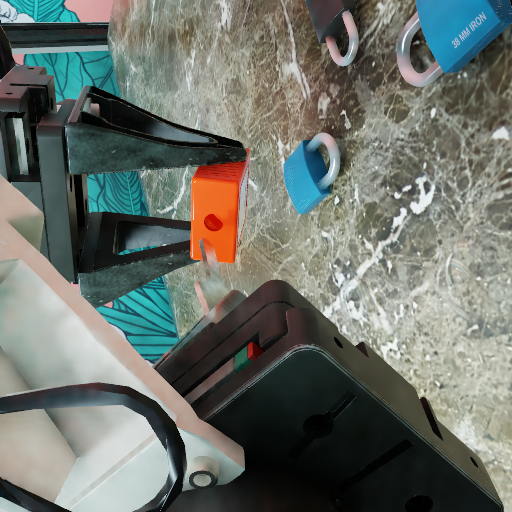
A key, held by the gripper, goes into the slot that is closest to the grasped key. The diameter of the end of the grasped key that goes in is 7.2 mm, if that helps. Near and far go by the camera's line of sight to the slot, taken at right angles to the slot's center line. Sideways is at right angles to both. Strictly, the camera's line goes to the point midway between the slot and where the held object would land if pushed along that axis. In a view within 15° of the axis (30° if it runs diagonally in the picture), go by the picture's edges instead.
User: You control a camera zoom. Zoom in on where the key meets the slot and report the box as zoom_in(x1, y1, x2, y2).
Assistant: zoom_in(150, 190, 260, 300)
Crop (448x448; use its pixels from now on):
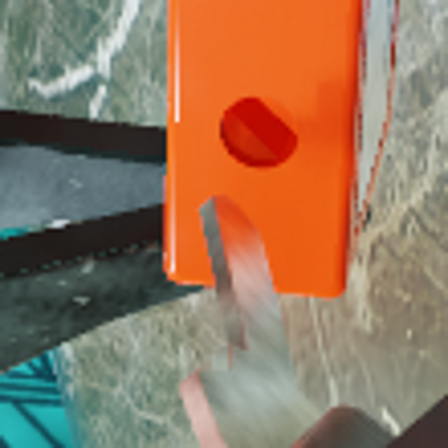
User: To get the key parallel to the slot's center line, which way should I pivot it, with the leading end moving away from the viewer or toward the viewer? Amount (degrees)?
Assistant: 1 degree away
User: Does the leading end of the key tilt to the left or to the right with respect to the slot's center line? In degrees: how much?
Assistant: 18 degrees left
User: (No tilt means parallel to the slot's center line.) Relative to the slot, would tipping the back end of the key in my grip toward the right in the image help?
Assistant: No
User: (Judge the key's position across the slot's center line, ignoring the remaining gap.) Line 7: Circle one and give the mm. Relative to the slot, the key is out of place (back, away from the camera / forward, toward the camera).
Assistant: Back, away from the camera, 3 mm
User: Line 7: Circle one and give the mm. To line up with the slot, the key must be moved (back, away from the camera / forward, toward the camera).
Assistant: Forward, toward the camera, 3 mm
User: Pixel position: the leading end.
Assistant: [226, 206]
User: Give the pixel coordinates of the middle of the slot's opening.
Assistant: [259, 132]
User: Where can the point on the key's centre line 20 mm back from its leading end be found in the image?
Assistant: [252, 322]
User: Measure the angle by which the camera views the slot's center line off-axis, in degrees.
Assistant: 27
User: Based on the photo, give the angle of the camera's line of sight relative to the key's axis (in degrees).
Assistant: 34
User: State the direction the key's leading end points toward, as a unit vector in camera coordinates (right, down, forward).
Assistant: [-0.19, -0.57, 0.80]
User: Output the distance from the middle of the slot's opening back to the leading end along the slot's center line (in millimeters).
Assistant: 11
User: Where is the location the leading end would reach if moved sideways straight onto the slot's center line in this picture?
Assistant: [240, 180]
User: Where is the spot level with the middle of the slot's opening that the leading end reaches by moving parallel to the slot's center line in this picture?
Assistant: [245, 157]
